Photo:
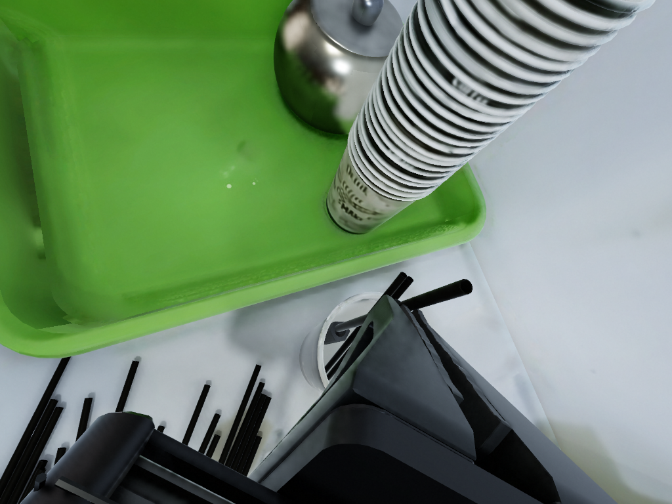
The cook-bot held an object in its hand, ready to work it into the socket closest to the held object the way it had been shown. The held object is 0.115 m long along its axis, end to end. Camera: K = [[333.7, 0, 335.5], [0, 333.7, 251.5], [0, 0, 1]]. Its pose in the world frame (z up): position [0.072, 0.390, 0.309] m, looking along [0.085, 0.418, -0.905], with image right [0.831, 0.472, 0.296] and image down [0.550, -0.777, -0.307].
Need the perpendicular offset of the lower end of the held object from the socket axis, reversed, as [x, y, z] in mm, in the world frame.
[7.4, 5.3, 0.0]
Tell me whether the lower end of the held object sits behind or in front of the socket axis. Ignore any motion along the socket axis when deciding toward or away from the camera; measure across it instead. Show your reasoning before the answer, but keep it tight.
Leading end at [338, 328], socket at [340, 330]
Gap along the axis ≈ 24.3 mm
Pushed straight in, it lands at [326, 332]
Its miss has a component of 13.0 px toward the viewer
Scale that way ≈ 1.47 px/mm
Offset = 13.0 / 1.47 = 8.8 mm
So: in front
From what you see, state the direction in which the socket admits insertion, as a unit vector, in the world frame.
[0.00, 0.00, -1.00]
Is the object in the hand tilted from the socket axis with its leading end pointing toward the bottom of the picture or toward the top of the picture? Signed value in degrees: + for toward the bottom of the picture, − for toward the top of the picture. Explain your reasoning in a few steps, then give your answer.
Leading end at [338, 328]
50 mm back along its center line: [371, 317]
If it were straight, that would be at [372, 317]
The difference has a component of 0.1 px toward the bottom of the picture
At about 2.3 px/mm, that's 0.1 / 2.3 = 0.0 mm
Its tail end leans asin(0.0 / 50) = 0° that way
So: 0
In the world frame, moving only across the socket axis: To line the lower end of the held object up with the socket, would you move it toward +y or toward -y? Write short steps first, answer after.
Move toward the bottom of the picture ≈ 1.9 mm, along [0.74, -0.68, 0.00]
Move away from the viewer ≈ 8.9 mm, along [0.68, 0.74, 0.00]
y: 1.9 × -0.68 + 8.9 × 0.74 = 5.3 mm
So: +y
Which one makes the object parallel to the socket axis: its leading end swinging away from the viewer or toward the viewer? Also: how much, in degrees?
0°
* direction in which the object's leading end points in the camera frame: [-0.29, 0.30, 0.91]
